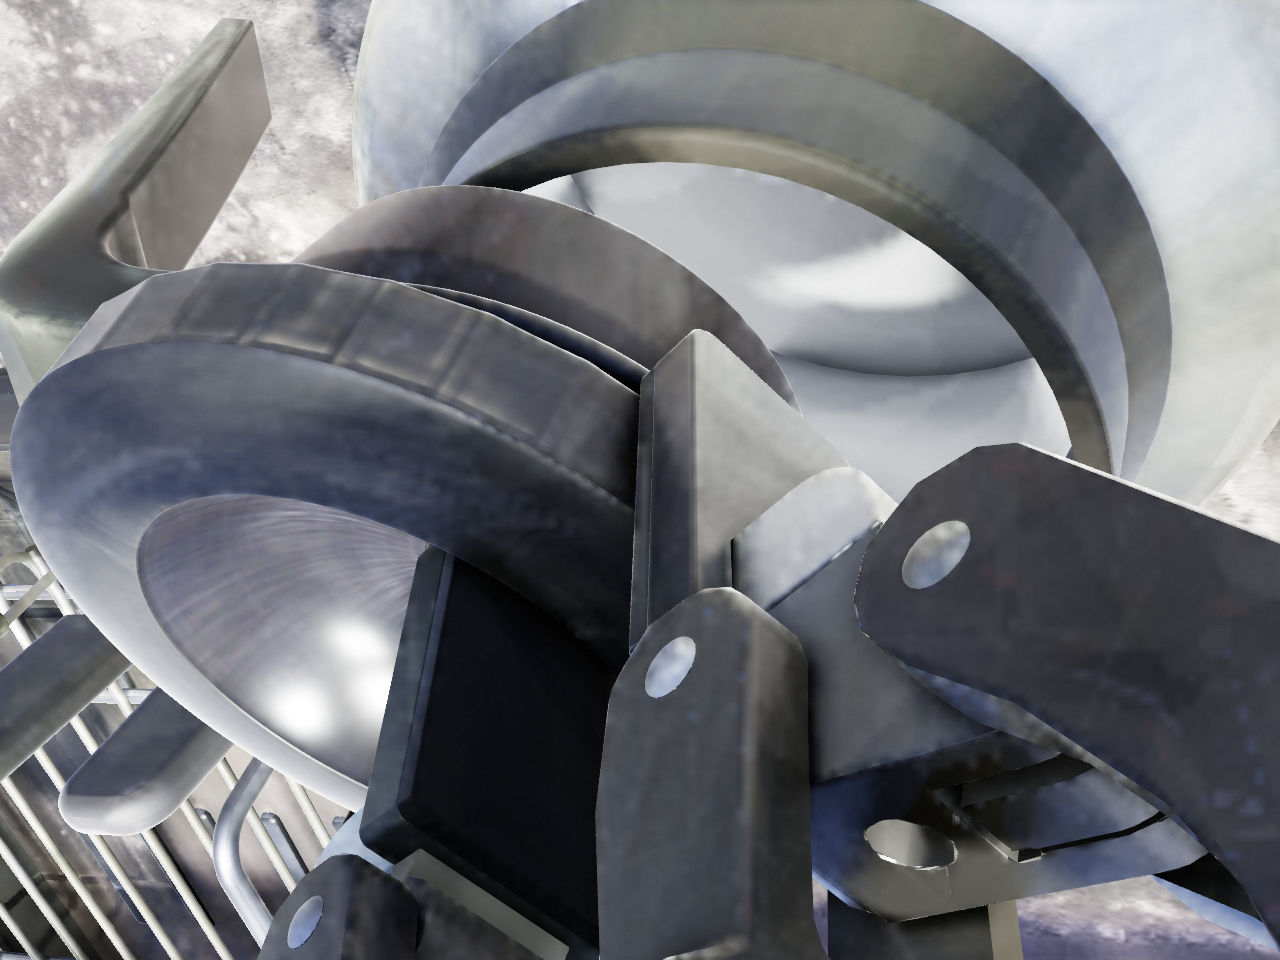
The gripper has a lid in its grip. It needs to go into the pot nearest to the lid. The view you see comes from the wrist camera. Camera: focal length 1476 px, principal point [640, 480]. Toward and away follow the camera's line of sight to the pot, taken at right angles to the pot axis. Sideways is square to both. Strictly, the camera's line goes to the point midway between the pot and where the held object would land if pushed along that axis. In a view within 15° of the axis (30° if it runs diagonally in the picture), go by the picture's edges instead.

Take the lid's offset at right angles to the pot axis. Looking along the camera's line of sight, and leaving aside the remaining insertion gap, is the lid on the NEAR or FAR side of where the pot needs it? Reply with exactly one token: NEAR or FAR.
NEAR
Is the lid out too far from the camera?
No
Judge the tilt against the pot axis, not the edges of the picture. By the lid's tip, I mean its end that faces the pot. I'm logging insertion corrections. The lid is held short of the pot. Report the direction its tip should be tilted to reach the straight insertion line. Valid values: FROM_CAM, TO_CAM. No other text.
FROM_CAM
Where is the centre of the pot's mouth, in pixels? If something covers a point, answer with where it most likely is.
[709, 490]
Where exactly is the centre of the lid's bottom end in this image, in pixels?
[551, 398]
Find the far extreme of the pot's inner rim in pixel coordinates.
[596, 696]
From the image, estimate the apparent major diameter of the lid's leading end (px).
547
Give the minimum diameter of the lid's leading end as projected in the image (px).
329
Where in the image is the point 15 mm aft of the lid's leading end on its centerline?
[501, 491]
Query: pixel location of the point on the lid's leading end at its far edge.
[500, 531]
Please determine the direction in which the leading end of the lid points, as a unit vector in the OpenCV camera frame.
[0.34, -0.74, 0.58]
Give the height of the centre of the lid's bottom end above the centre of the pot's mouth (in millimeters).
9.9
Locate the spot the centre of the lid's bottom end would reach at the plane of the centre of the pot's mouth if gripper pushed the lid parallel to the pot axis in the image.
[577, 354]
